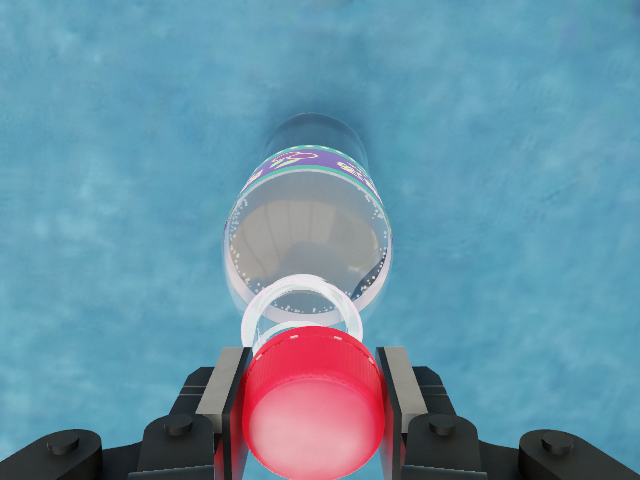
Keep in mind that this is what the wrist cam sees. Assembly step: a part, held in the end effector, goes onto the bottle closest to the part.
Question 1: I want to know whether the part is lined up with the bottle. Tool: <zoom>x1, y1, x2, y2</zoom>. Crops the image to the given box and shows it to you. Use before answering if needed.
<zoom>210, 230, 450, 470</zoom>
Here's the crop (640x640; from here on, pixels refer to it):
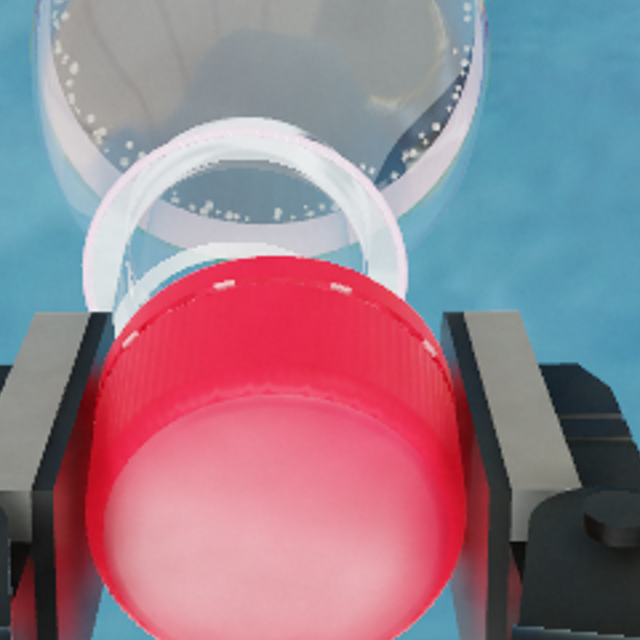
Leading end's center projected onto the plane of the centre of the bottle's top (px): [278, 341]
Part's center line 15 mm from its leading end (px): [276, 522]
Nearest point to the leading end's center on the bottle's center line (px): [233, 428]
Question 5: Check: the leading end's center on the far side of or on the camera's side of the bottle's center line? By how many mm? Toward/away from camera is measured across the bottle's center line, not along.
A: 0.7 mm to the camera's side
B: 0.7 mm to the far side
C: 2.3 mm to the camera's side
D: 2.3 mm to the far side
C
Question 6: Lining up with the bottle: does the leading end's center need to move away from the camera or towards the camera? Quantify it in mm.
Away, 2.3 mm
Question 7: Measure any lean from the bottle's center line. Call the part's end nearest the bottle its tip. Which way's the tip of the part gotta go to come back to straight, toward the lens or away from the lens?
Away
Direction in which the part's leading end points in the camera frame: [-0.01, -0.40, 0.92]
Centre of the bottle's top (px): [239, 361]
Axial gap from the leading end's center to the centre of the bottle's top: 11.2 mm
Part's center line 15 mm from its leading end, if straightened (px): [272, 511]
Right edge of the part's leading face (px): [452, 414]
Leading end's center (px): [275, 407]
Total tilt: 4°
